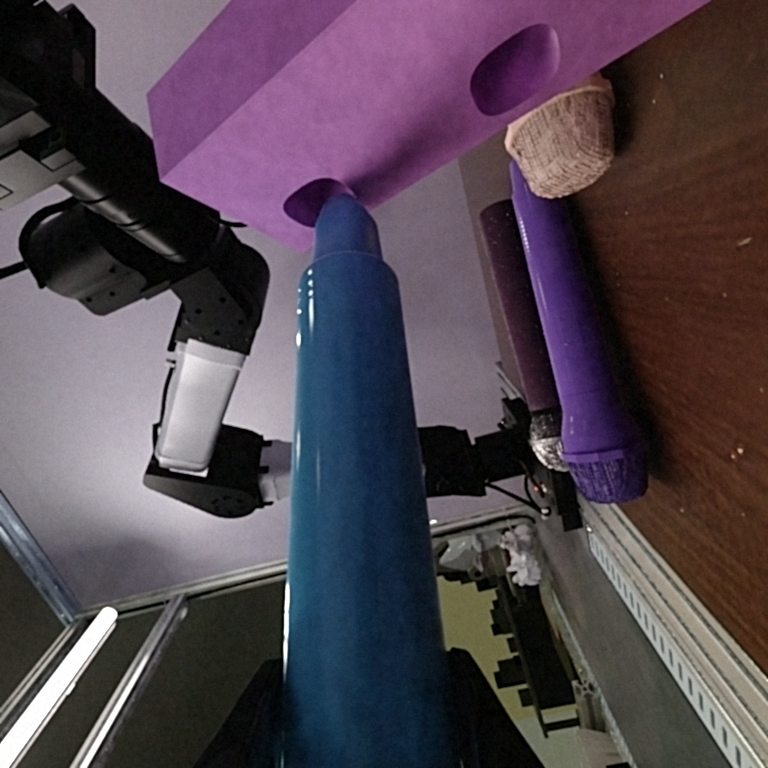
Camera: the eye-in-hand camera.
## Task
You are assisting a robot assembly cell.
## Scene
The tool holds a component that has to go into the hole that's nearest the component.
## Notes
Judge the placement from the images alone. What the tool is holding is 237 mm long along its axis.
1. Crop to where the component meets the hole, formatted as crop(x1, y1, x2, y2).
crop(220, 110, 490, 380)
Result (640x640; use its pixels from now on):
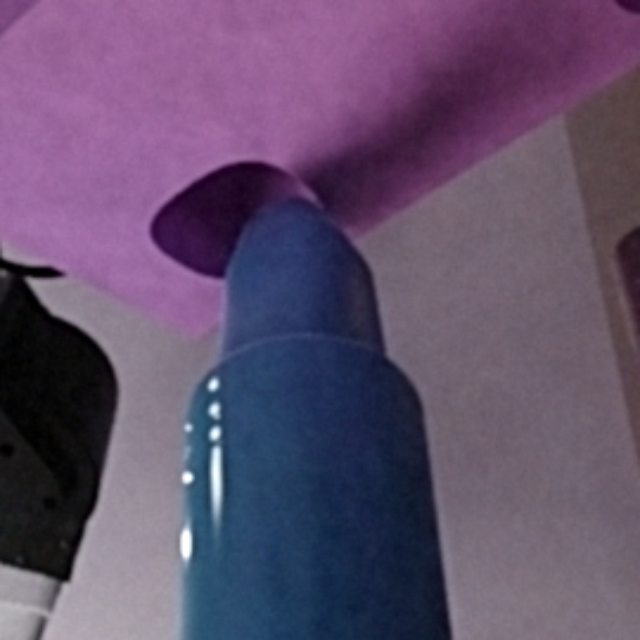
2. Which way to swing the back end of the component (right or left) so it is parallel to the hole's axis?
right
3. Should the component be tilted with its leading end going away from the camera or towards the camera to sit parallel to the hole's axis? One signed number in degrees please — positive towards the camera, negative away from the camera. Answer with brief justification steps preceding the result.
If it were straight, the component would be seen about 55° from end-on
It's seen about 39° from end-on
Its back end leans 55 - 39 = 16° towards the camera, so its leading end points away from the camera
=> 16
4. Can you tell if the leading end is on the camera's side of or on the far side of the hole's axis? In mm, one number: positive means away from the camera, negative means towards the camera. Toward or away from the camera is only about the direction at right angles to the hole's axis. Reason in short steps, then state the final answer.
Leading end at (299, 243), hole at (237, 224)
Gap along the axis ≈ 3.8 mm
Pushed straight in, it lands at (293, 222)
Its miss has a component of 11.0 px away from the camera
Scale that way ≈ 4.21 px/mm
Offset = 11.0 / 4.21 = 2.6 mm
=> 2.6
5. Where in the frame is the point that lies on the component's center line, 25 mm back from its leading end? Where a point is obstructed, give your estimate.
(304, 362)
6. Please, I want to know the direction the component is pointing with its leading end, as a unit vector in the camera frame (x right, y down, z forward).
[-0.07, -0.88, 0.47]
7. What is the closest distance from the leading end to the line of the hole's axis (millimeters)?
8.8
